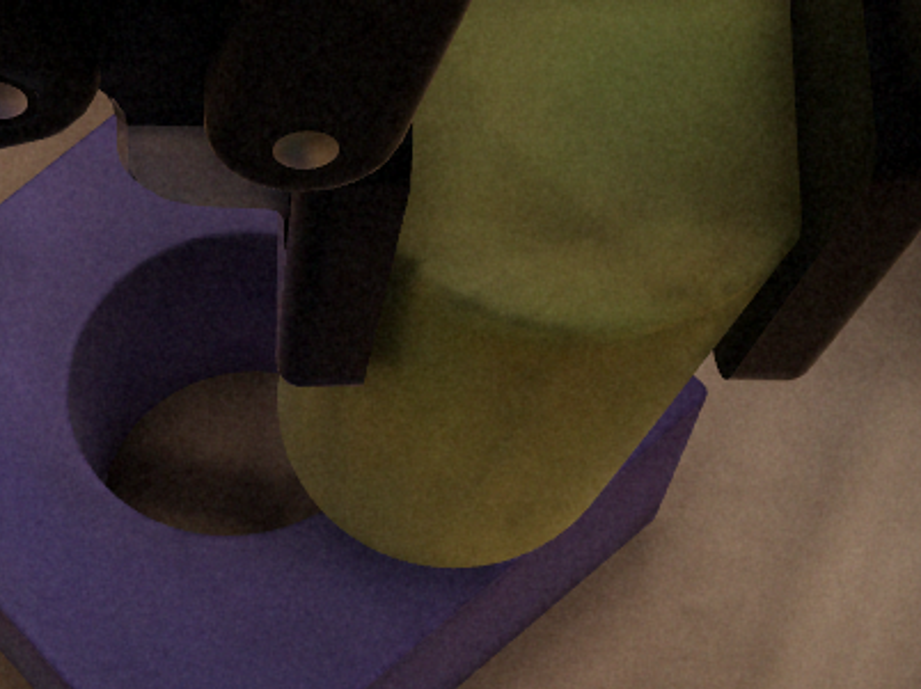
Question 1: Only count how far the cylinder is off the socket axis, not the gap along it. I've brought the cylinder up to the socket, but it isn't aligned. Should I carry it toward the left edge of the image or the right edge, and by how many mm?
The left edge, 24 mm
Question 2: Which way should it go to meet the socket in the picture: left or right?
Left
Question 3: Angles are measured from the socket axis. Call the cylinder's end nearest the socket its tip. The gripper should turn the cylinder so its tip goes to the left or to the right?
So the tip goes to the right.
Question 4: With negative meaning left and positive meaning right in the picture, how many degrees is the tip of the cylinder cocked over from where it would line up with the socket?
-4°
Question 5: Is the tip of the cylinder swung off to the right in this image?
No.
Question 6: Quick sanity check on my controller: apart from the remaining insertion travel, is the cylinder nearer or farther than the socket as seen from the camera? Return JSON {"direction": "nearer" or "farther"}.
{"direction": "nearer"}
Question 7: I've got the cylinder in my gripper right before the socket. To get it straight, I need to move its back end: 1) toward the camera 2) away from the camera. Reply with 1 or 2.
2
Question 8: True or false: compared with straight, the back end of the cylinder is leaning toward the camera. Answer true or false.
true
